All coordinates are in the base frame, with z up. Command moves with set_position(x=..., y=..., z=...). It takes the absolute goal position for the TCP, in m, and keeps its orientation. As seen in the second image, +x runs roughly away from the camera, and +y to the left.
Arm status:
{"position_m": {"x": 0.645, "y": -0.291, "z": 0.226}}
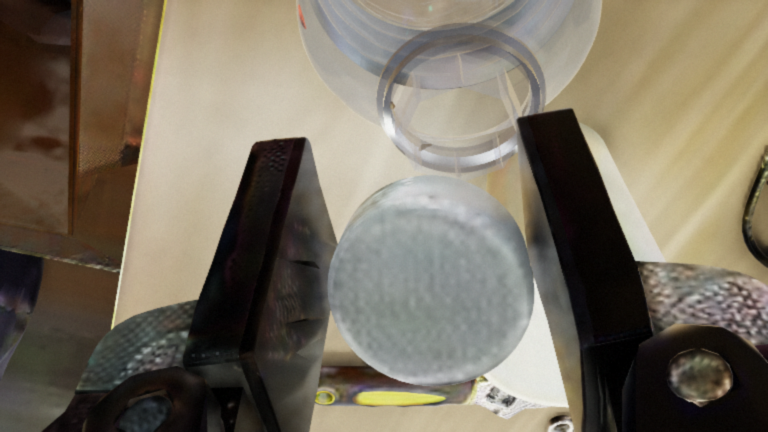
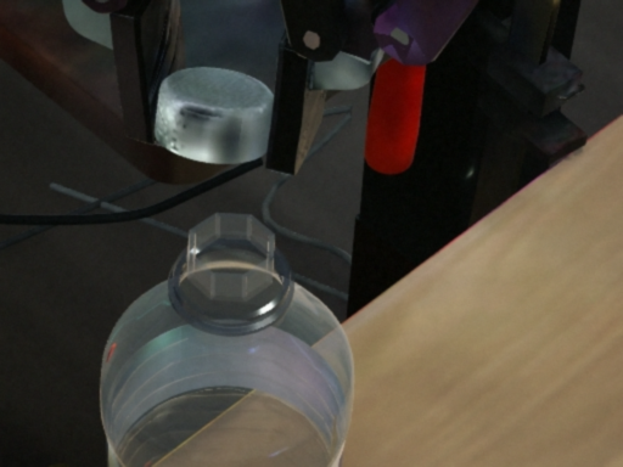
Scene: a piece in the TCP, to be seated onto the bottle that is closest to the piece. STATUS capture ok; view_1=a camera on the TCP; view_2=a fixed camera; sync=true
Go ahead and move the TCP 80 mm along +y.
set_position(x=0.645, y=-0.211, z=0.226)

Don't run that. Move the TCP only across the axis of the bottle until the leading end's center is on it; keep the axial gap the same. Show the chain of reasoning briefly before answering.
Now at {"x": 0.645, "y": -0.291, "z": 0.226}
Move by {"x": -0.003, "y": -0.005, "z": 0.000}
x: 0.645 - 0.003 = 0.642
y: -0.291 - 0.005 = -0.296
z: 0.226 + 0.000 = 0.226
So: set_position(x=0.642, y=-0.296, z=0.226)
